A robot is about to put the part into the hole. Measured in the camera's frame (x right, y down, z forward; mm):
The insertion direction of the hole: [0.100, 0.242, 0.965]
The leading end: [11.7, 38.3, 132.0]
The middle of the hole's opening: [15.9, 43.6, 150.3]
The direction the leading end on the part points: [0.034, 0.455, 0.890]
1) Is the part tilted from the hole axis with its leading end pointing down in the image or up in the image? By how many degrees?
down, 13.0 deg
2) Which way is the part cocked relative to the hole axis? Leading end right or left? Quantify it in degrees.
left, 3.6 deg
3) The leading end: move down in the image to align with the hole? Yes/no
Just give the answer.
yes
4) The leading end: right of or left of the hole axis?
left
